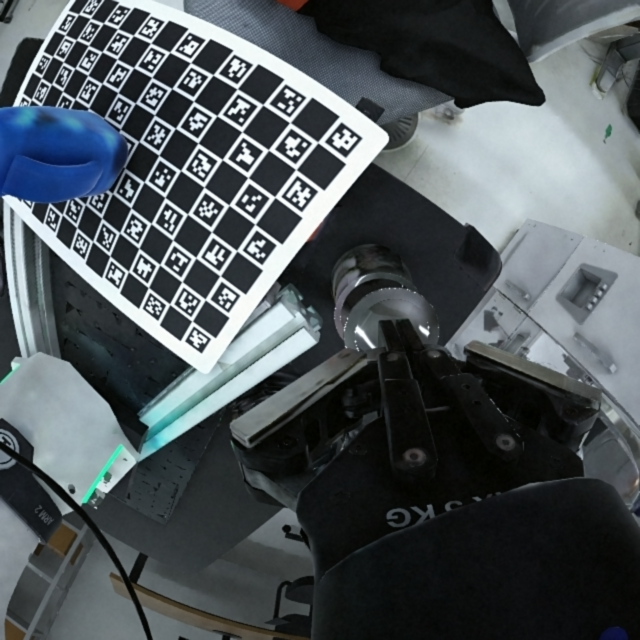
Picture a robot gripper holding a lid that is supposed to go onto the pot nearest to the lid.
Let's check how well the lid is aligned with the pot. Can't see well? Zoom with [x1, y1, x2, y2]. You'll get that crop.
[300, 210, 480, 390]
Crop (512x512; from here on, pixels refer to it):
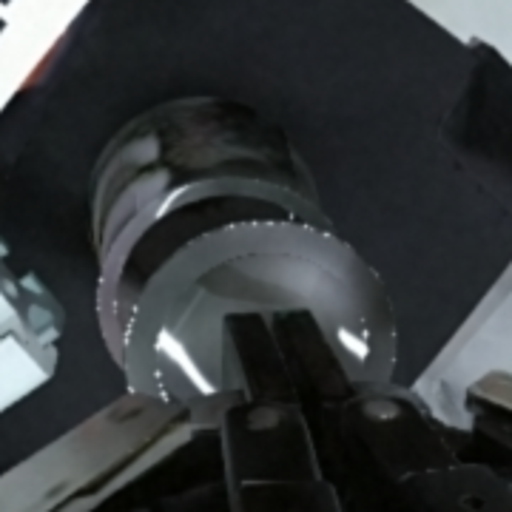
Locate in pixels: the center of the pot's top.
(227, 303)
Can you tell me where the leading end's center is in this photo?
(261, 352)
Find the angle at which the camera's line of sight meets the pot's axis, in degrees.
24°
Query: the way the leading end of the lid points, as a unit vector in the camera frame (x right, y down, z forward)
[0.08, -0.34, 0.94]
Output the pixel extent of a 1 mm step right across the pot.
4.7
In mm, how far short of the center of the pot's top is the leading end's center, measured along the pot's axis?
13 mm
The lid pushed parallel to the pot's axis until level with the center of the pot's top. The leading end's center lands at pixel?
(253, 324)
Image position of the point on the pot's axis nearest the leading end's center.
(234, 330)
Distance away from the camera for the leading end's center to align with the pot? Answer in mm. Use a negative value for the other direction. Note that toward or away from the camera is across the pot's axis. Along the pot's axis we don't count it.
-6
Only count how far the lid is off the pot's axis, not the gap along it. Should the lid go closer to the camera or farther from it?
Closer
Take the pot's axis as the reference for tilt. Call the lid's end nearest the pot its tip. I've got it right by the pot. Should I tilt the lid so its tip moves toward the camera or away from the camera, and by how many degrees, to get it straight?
Tip toward the camera, 4°
